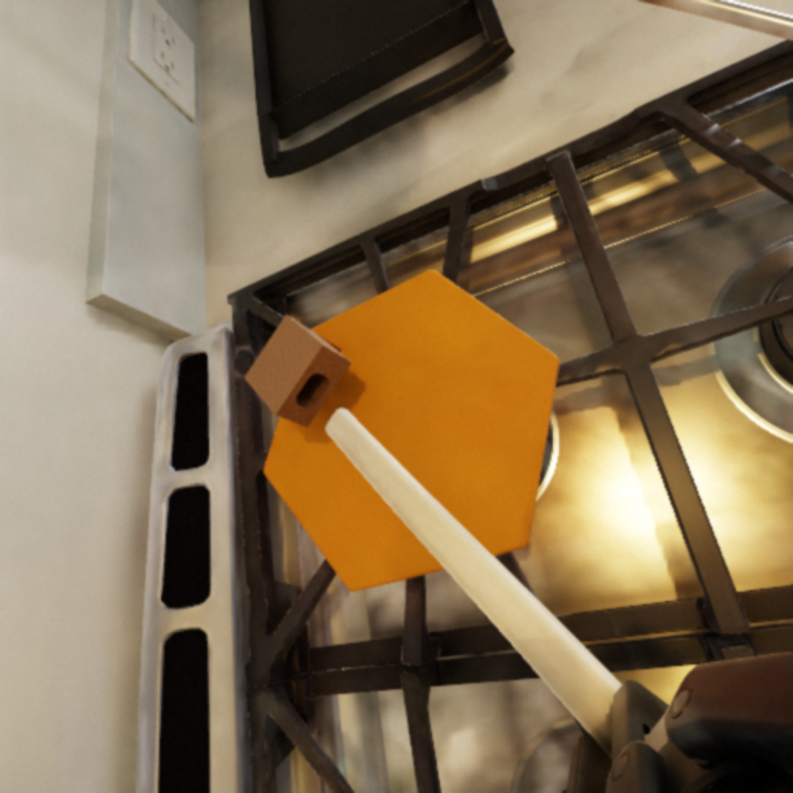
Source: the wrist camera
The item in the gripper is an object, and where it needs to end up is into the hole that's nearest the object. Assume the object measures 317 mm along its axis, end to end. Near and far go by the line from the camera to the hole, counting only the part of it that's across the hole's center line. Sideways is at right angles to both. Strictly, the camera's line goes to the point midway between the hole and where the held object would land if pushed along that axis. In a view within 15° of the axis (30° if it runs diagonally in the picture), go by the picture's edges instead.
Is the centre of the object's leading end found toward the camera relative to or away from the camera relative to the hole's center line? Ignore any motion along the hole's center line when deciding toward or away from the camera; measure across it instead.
Away

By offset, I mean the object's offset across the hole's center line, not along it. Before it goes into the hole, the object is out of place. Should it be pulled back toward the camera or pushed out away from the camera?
Pulled back

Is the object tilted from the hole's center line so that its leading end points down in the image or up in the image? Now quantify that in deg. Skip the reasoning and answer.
Up, 1°

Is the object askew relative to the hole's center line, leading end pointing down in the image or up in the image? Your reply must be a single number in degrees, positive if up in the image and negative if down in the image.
1

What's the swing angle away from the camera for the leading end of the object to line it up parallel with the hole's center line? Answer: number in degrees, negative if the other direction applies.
-1

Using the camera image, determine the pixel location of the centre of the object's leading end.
(334, 418)

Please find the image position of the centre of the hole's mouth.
(312, 391)

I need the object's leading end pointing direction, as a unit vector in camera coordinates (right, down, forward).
[-0.55, -0.46, 0.69]

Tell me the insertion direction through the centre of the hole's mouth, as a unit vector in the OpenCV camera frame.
[-0.57, -0.46, 0.68]

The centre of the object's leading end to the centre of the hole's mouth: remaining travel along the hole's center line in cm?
1.99 cm

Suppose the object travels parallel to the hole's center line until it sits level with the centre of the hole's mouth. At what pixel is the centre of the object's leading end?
(316, 400)

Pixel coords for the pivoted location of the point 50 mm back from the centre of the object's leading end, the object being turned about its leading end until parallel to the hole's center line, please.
(391, 475)
